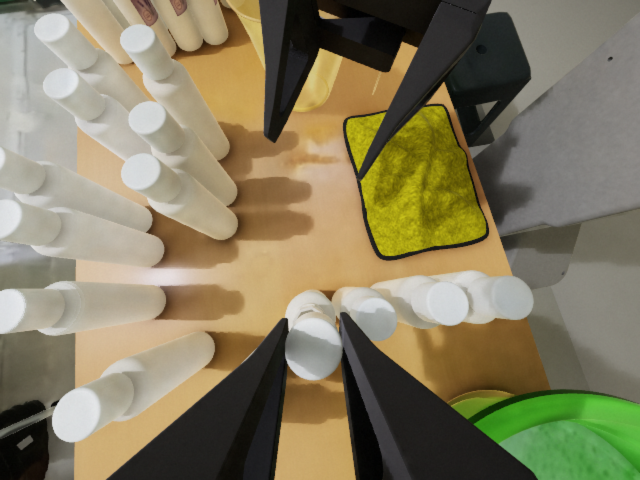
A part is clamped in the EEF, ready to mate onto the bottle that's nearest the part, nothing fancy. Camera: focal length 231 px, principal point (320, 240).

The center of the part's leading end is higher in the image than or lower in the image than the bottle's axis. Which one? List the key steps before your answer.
Leading end at (314, 337), bottle at (309, 324)
Gap along the axis ≈ 17.1 mm
Pushed straight on, it lands at (314, 330)
Its miss has a component of 6.5 px toward the bottom of the picture
Scale that way ≈ 1.8 px/mm
Offset = 6.5 / 1.8 = 3.6 mm
Answer: lower

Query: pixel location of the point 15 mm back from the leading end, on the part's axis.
(313, 344)

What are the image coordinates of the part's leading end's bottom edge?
(314, 363)

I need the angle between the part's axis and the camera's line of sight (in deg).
11°

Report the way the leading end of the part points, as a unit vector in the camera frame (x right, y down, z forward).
[-0.01, 0.20, 0.98]

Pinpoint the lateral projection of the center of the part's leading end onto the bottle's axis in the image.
(308, 329)

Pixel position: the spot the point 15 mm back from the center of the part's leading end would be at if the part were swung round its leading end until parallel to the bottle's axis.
(314, 344)
